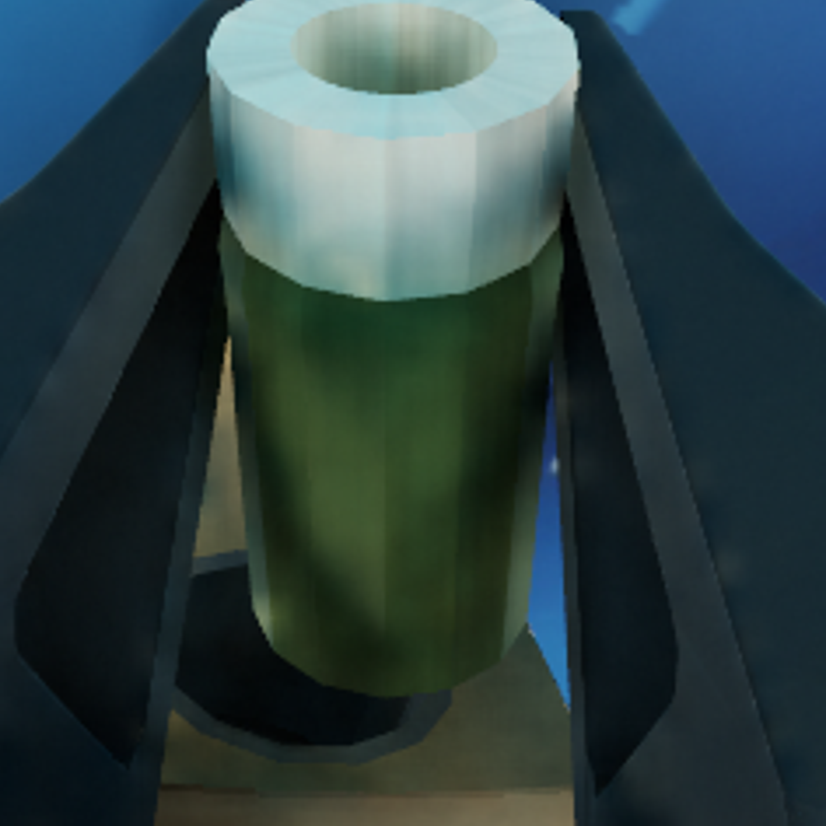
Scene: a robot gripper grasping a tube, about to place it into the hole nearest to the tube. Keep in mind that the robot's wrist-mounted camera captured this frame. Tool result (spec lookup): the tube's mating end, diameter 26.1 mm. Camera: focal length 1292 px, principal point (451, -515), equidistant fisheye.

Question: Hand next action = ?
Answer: Swing the tube's back end 12° to the right and 12° further from the camera, pivoting on its leading end. Shift the tube 7 mm to the left and 1 mm nearer to the camera. Then push it straight in.
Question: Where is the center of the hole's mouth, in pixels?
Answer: (291, 650)
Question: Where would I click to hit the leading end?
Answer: (391, 597)
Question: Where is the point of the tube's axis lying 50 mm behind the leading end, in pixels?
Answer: (390, 201)
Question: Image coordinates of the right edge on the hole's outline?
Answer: (429, 690)
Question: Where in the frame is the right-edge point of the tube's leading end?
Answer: (528, 615)
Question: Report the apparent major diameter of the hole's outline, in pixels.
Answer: 280 px
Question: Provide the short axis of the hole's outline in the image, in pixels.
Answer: 172 px
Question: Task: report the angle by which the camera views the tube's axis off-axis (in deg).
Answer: 39°
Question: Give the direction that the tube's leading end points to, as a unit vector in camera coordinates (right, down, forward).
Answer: [-0.02, 1.00, 0.04]
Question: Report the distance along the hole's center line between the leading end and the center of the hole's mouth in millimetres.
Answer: 10 mm
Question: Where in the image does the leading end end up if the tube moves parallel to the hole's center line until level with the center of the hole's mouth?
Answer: (365, 663)
